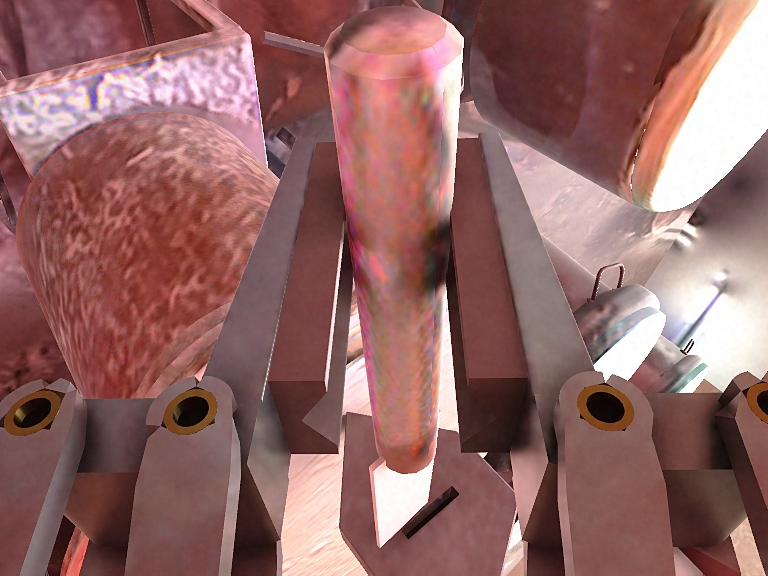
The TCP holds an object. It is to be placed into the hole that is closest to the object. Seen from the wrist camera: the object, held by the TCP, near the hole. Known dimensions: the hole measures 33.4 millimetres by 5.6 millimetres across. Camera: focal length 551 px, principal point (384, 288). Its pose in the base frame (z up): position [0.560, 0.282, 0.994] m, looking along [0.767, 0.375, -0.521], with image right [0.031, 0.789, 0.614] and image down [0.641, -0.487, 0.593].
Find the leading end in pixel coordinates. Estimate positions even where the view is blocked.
(403, 522)

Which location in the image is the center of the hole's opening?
(430, 511)

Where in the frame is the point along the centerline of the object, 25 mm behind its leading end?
(402, 504)

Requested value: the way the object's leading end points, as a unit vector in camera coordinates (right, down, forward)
[0.03, 0.63, 0.78]

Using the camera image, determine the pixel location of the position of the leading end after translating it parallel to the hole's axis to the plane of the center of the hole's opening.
(403, 531)

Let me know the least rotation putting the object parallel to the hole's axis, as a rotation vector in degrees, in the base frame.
[0, -1, 0]

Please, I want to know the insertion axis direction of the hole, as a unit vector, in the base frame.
[1.00, 0.00, 0.00]

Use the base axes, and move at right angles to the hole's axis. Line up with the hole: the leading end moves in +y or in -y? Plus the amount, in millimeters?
+y, 16.3 mm

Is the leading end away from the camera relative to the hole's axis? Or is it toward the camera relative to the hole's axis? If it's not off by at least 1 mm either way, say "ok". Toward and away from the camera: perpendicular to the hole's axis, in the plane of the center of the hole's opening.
Toward

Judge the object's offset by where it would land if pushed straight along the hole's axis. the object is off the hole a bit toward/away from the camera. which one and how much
toward, 10.2 mm

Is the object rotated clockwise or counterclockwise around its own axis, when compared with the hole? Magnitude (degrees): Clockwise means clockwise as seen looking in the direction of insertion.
Counterclockwise, 3°

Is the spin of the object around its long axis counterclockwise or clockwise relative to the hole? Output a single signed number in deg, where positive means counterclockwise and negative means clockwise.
+3

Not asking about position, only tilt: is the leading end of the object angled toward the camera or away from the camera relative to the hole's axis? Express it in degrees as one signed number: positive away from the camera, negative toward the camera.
+1

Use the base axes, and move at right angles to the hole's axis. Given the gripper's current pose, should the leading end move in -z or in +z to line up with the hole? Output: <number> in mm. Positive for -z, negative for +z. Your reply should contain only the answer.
-1.2

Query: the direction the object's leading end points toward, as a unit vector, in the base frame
[1.00, 0.01, -0.01]

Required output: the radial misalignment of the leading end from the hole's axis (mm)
16.3 mm
